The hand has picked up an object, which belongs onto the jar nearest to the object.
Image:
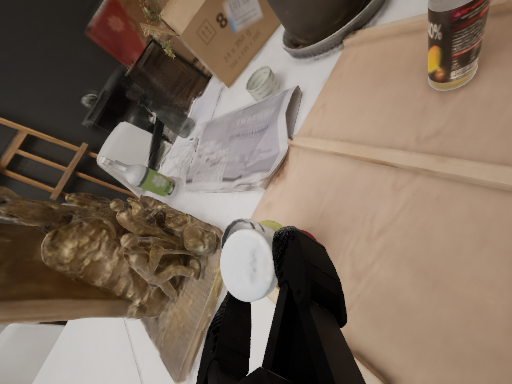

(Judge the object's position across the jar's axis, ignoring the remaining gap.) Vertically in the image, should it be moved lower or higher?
Higher

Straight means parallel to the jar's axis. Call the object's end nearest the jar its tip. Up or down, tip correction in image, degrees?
Down 10.8°

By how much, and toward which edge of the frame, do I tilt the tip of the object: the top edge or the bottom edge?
10.8° toward the bottom edge

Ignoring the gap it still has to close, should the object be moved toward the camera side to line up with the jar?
No

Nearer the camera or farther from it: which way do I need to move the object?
Farther from it.

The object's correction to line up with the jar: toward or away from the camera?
Away

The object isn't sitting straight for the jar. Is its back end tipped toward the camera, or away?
Toward
